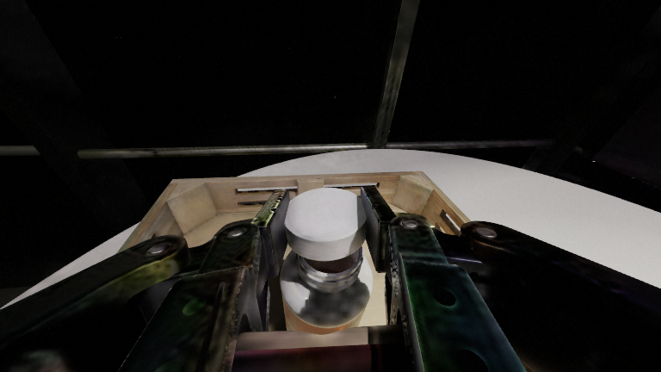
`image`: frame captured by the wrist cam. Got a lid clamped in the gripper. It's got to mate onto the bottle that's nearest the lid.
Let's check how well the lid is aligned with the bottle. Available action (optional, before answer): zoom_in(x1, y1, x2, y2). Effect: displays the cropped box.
zoom_in(270, 170, 410, 310)
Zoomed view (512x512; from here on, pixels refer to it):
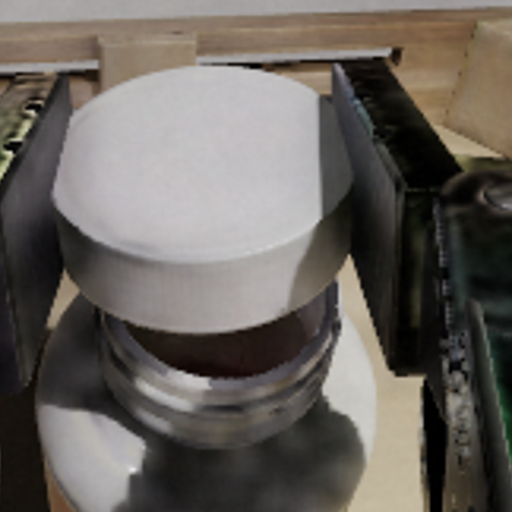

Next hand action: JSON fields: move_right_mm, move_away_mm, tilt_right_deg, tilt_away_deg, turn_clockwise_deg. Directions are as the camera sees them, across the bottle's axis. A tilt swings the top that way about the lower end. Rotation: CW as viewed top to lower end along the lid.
{"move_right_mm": 2.9, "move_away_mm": 0.0, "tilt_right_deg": 7, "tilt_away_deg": -5, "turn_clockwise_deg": 0}
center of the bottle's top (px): x=220, y=276
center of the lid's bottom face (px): x=206, y=213
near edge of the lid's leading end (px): x=188, y=335
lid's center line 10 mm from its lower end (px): x=202, y=155
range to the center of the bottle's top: 11.3 cm
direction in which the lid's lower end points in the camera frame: [0.04, 0.86, 0.52]
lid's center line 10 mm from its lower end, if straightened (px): x=211, y=160
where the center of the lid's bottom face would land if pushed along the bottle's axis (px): x=200, y=274
